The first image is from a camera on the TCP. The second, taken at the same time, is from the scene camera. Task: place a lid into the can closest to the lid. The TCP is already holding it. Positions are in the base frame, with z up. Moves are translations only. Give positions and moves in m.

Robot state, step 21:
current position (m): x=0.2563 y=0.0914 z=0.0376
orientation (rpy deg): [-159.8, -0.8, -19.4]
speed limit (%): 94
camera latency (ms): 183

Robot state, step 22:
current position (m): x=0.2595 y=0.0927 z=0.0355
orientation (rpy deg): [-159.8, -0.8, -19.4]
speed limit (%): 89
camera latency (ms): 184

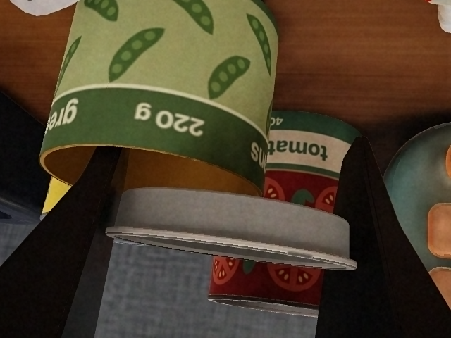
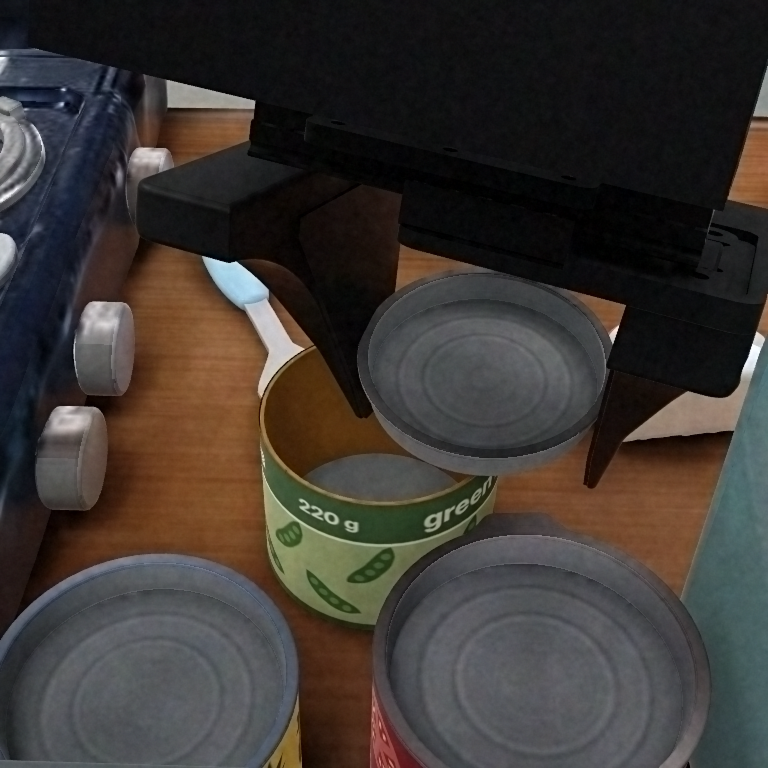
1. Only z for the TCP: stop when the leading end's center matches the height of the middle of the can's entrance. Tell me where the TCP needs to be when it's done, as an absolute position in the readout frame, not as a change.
x=0.2595 y=0.0927 z=0.0288

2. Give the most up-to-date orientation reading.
[-159.8, -0.8, -19.4]
